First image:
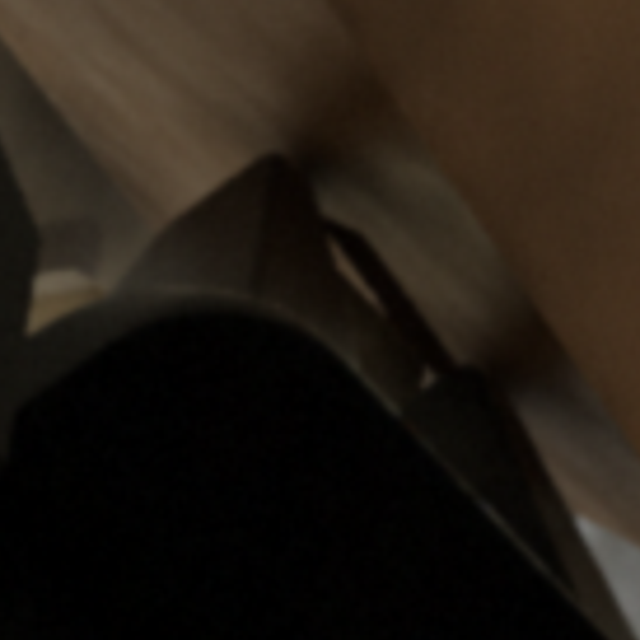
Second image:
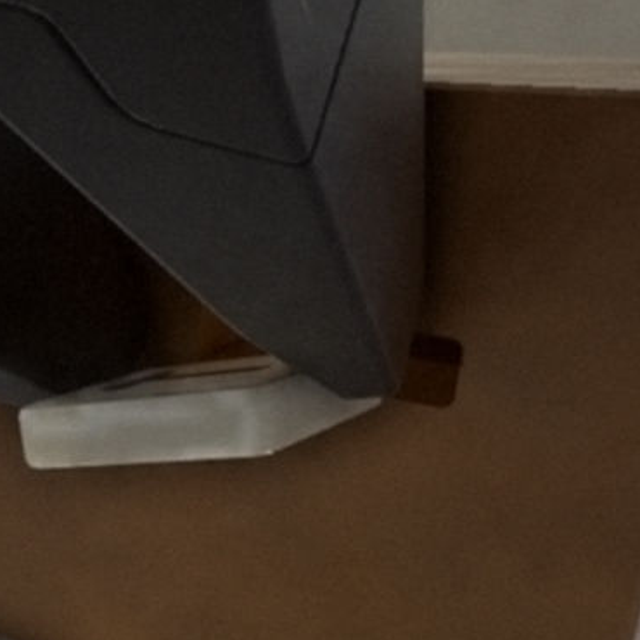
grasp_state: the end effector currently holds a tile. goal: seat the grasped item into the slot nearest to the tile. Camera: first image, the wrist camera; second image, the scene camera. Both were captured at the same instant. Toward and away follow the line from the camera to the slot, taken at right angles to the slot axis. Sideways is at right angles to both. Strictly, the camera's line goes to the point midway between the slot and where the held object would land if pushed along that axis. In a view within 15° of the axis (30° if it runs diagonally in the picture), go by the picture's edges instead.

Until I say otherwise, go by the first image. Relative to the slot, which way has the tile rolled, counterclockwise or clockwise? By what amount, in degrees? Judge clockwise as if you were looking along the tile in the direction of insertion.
counterclockwise, 17 degrees
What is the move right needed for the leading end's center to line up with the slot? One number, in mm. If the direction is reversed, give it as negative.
+5
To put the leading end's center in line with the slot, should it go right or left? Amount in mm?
right, 5 mm
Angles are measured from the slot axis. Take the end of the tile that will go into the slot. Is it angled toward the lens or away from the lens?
Away from the lens
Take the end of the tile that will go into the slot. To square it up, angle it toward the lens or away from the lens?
Toward the lens
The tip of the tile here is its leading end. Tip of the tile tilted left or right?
Left
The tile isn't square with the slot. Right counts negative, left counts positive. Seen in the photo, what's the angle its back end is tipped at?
-2°
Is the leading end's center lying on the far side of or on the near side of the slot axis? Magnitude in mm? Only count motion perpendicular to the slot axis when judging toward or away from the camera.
near side, 1 mm
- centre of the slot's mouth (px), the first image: (399, 308)
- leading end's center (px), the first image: (334, 275)
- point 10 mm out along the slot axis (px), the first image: (315, 430)
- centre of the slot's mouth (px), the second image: (320, 350)
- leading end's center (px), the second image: (259, 384)
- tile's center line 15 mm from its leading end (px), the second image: (161, 419)
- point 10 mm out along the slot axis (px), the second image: (260, 380)
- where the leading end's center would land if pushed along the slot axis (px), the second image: (266, 381)
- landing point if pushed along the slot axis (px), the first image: (345, 261)
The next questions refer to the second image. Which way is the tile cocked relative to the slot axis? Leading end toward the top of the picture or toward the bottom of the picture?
down
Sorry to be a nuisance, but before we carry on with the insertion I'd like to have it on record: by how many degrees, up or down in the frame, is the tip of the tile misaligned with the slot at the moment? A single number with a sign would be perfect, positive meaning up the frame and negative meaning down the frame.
-4°
